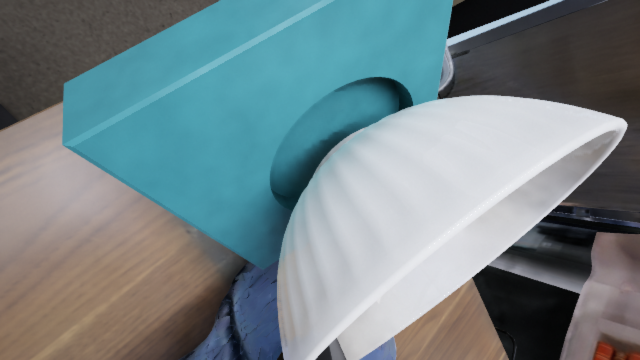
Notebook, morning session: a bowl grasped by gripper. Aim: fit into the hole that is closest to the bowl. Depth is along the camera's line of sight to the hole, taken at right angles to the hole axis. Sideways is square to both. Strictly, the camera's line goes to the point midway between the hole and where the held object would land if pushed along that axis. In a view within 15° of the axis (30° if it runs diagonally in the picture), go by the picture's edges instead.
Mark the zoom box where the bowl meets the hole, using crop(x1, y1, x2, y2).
crop(240, 0, 590, 350)
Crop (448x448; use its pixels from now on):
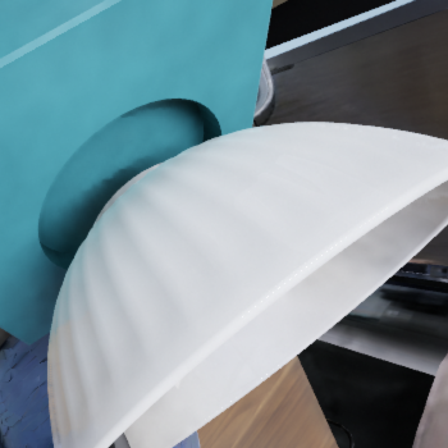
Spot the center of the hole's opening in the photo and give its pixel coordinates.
(136, 199)
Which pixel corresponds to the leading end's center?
(149, 218)
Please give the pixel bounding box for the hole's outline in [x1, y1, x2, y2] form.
[38, 98, 221, 271]
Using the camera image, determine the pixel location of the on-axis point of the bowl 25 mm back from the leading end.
(189, 262)
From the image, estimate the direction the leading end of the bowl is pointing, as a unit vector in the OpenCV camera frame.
[-0.50, -0.66, 0.56]
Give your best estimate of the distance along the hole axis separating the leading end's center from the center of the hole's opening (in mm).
2.0
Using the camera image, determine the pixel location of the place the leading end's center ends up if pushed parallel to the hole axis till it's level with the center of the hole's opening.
(146, 215)
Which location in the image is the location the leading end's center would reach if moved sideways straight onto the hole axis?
(139, 202)
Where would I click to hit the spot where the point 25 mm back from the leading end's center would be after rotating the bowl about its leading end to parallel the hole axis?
(188, 263)
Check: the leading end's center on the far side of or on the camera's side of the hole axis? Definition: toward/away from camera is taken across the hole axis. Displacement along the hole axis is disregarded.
Far side
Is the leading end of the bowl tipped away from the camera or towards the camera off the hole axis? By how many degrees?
1° away
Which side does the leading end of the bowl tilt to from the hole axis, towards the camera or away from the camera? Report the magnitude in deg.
1° away
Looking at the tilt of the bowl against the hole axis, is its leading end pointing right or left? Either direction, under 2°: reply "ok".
ok
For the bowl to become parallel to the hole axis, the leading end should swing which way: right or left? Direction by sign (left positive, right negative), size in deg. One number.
-1
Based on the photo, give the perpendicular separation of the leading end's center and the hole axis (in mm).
13.8
